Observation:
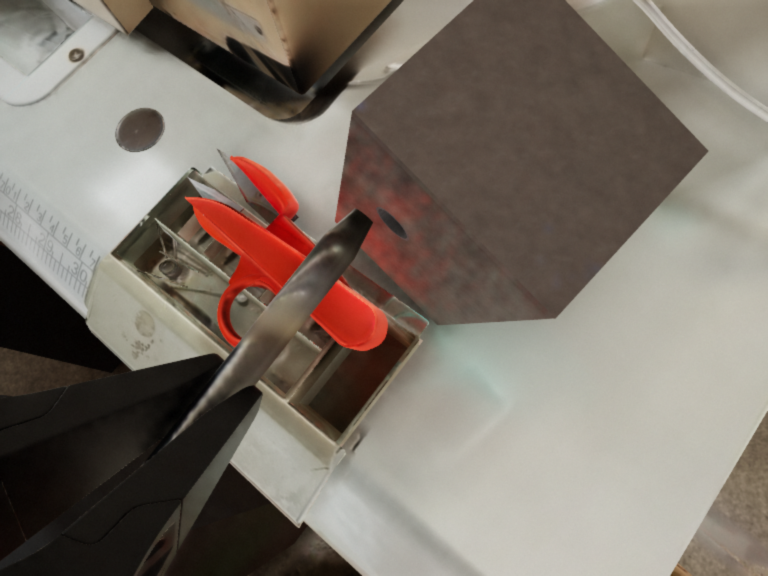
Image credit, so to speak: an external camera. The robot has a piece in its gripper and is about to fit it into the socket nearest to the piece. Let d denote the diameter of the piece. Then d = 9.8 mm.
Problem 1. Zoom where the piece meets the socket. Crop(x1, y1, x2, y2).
crop(240, 130, 490, 380)
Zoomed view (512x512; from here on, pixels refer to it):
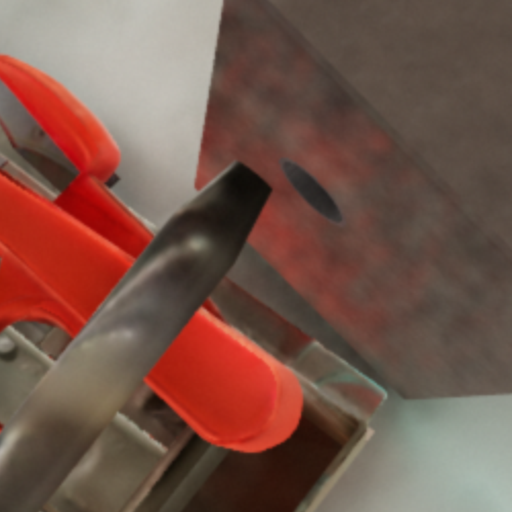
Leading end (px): (253, 175)
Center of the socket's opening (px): (312, 192)
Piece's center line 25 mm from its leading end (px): (130, 331)
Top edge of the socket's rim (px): (283, 162)
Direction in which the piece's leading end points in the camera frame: [0.61, -0.79, 0.05]

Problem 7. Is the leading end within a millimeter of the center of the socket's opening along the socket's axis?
No
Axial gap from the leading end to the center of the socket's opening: 5.9 mm
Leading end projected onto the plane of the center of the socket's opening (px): (286, 144)

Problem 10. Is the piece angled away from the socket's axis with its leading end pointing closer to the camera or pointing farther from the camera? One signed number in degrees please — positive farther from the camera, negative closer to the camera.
-5.1

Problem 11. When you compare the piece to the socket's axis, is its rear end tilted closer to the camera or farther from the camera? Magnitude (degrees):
5.1° farther

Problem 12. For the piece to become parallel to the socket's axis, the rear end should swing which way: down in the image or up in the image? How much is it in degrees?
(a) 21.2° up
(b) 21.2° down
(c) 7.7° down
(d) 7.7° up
d

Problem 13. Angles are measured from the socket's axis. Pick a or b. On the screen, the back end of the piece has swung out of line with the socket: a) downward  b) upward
a

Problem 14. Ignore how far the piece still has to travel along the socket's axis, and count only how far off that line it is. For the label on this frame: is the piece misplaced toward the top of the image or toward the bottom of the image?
Top

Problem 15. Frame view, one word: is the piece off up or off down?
up

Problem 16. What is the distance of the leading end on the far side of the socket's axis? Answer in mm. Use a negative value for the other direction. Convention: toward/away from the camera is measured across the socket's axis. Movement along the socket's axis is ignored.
-7.2

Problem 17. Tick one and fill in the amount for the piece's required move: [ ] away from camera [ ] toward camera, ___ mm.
Away from camera, 7.2 mm
